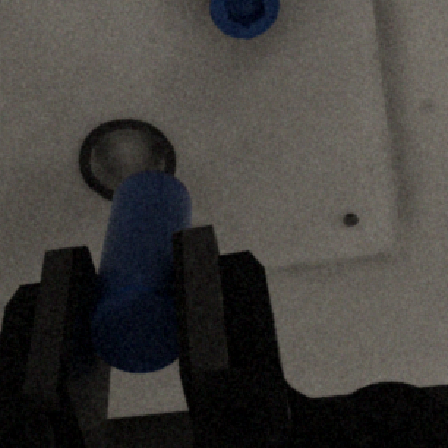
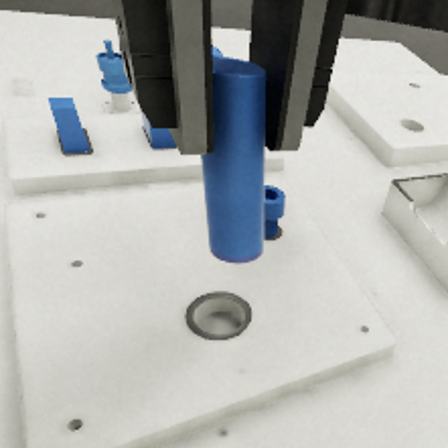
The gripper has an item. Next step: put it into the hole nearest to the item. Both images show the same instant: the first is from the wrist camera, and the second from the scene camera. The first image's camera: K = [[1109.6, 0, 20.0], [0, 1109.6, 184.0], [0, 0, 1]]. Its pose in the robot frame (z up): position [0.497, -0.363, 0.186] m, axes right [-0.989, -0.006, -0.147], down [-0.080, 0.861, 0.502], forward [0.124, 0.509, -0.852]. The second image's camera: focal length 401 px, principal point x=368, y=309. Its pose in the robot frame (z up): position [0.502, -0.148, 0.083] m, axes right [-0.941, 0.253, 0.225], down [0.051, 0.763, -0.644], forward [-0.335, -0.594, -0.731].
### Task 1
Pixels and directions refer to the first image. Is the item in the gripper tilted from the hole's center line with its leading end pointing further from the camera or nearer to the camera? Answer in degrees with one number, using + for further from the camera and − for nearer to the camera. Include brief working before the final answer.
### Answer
If it were straight, the item would be seen about 31° from end-on
It's seen about 23° from end-on
Its tail end leans 31 - 23 = 8° nearer to the camera, so its leading end points further from the camera
Answer: 8

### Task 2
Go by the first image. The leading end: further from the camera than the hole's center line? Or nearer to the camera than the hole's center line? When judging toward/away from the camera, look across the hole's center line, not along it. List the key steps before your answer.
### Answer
The first image: leading end at x=151, y=205, hole at x=127, y=162
The second image: leading end at x=237, y=249, hole at x=219, y=314
Let g be the gap along the axis, d the offset away from the first image's camera, and s the offset to the right in the first image
s ≈ 6.2 mm
In the first image it looks 8.0 mm out along the axis: 0.49 g + 0.87 d - 0.02 s = 8.0
In the second image it looks 19.8 mm out along the axis: 0.64 g - 0.77 d - 0.05 s = 19.8
Solving: g = 25.4 mm, d = -5.0 mm
Answer: Nearer

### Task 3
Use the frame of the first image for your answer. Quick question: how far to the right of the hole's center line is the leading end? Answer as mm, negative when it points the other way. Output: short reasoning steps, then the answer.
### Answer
Leading end at x=151, y=205, hole at x=127, y=162
Gap along the axis ≈ 25.5 mm
Pushed straight in, it lands at x=157, y=145
Its miss has a component of 27.9 px to the right
Scale that way ≈ 4.53 px/mm
Offset = 27.9 / 4.53 = 6.2 mm
Answer: 6.2

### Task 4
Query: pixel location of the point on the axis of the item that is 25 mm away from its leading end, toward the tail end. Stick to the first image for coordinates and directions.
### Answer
x=147, y=260

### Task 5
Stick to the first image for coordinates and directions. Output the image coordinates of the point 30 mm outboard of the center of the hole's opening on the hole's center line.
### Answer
x=117, y=235

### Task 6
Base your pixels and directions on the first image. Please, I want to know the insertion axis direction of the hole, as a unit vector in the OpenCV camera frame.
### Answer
[0.15, -0.50, 0.85]

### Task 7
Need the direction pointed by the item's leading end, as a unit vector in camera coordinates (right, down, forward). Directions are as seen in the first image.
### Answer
[0.14, -0.38, 0.91]

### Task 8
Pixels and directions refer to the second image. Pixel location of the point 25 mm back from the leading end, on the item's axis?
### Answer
x=235, y=171

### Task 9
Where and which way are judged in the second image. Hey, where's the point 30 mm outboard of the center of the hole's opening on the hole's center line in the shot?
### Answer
x=214, y=249

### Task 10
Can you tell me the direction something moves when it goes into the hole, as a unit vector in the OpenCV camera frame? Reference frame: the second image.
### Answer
[-0.22, 0.64, 0.73]

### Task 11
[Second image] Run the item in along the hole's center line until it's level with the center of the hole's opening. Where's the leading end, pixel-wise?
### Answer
x=238, y=303

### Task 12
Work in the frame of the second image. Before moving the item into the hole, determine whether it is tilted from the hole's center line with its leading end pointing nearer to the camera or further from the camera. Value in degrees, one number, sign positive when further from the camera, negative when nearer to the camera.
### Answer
-8

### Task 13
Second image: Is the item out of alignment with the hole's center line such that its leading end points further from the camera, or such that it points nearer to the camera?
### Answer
Nearer

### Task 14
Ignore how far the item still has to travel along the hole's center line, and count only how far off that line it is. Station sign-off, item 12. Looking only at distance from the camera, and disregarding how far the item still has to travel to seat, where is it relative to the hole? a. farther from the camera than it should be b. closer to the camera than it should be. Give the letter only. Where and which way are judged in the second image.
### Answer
a

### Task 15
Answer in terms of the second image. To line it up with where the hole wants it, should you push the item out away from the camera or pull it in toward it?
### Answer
Pull in
